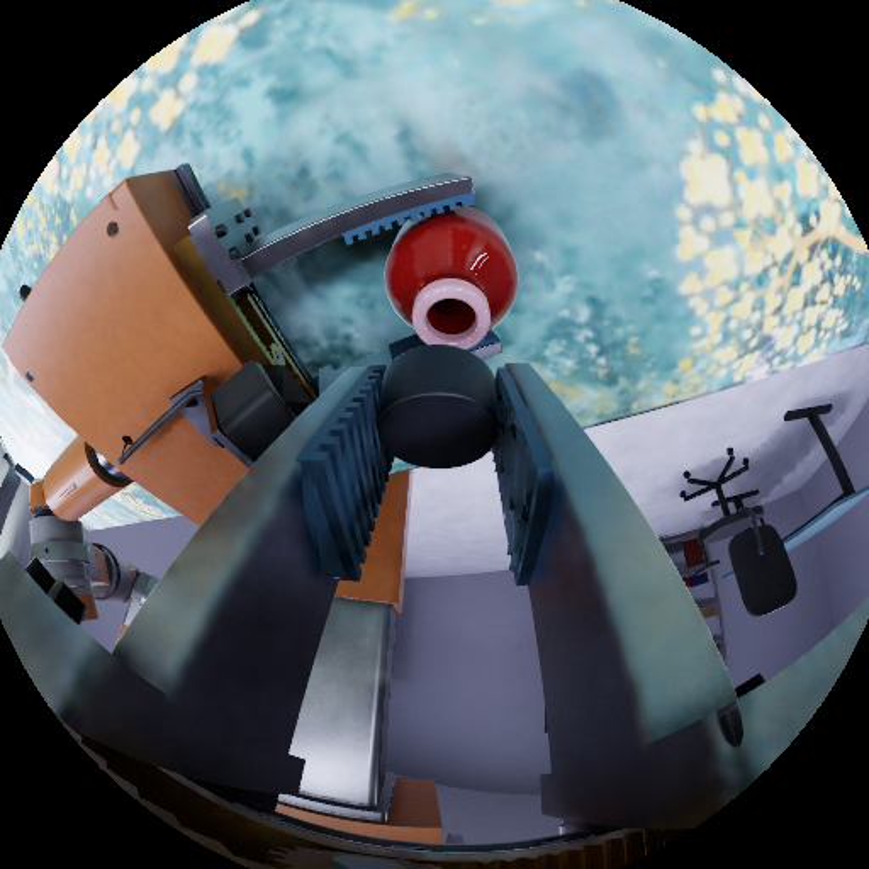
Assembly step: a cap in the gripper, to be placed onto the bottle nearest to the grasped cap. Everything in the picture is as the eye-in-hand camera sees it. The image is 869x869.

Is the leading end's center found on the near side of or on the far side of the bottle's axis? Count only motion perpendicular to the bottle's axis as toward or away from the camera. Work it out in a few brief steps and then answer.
Leading end at [439, 389], bottle at [450, 322]
Gap along the axis ≈ 23.6 mm
Pushed straight on, it lands at [441, 330]
Its miss has a component of 8.6 px to the far side
Scale that way ≈ 2.95 px/mm
Offset = 8.6 / 2.95 = 2.9 mm
Final answer: Far side
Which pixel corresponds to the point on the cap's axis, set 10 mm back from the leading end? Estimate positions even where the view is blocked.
[437, 422]
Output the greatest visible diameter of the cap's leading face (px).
113 px
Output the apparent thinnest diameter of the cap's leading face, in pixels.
82 px
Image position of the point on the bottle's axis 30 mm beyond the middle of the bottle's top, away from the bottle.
[449, 401]
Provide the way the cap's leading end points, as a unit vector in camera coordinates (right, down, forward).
[0.04, -0.78, 0.62]
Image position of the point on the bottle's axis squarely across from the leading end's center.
[450, 380]
